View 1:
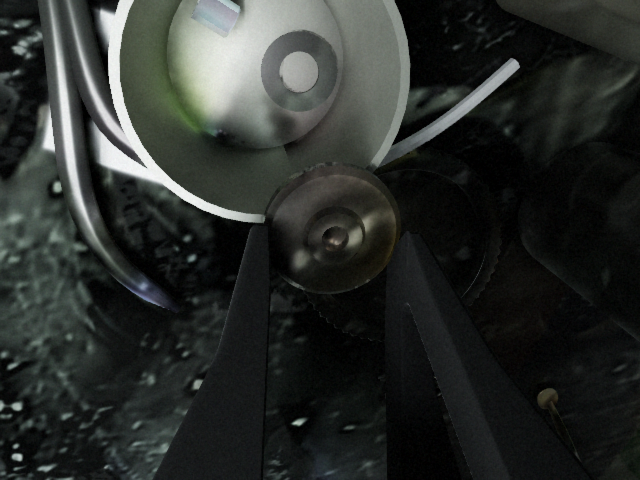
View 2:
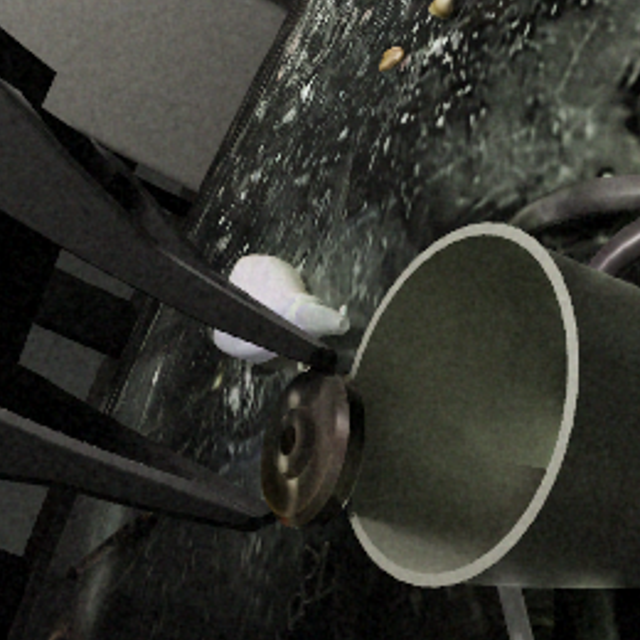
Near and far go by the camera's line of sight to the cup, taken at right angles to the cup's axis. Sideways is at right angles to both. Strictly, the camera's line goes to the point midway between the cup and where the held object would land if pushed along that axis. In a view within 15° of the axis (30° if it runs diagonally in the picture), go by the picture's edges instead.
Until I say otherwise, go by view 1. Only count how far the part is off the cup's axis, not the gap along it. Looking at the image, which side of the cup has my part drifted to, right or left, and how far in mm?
Right, 1 mm

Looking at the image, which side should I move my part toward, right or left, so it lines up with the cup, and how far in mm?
Left, 1 mm

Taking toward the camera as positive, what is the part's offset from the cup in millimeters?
-34 mm
